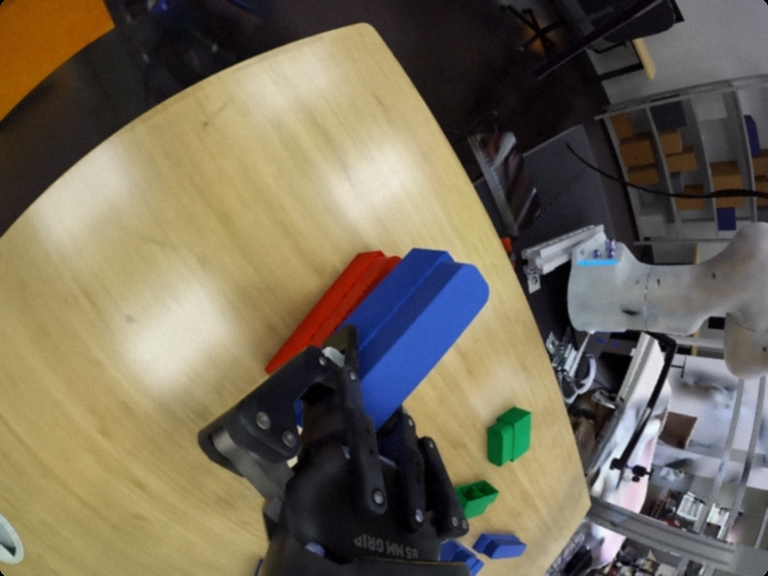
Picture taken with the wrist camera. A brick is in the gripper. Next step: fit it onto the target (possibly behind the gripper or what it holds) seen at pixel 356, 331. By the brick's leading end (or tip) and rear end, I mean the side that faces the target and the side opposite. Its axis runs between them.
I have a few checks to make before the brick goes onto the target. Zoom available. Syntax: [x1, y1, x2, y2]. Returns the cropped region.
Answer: [170, 190, 480, 500]
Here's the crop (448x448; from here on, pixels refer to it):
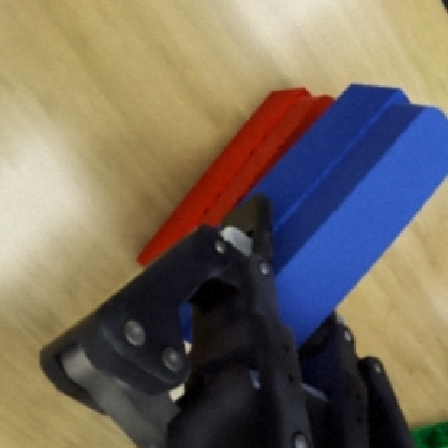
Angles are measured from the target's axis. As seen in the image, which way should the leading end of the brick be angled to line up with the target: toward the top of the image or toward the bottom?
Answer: bottom
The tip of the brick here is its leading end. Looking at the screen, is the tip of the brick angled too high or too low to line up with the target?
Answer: Too high
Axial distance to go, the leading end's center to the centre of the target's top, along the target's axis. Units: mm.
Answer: 10.9 mm
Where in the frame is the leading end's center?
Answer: [279, 206]
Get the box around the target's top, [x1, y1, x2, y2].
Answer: [164, 87, 359, 325]
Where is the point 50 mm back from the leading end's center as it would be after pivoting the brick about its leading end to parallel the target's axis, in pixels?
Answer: [344, 227]
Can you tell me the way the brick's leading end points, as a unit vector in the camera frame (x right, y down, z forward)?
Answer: [-0.42, -0.15, 0.89]
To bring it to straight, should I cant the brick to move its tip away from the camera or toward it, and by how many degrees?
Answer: Tip toward the camera, 3°
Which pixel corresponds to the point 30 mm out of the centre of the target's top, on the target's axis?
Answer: [301, 214]
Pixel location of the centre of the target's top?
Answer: [269, 204]
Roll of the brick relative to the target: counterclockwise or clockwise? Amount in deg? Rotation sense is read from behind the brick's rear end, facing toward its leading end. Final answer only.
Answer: Clockwise, 1°
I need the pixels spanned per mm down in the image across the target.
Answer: 2.1
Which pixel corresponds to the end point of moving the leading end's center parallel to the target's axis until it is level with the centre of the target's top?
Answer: [269, 203]
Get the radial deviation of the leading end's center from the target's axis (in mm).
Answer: 0.5 mm
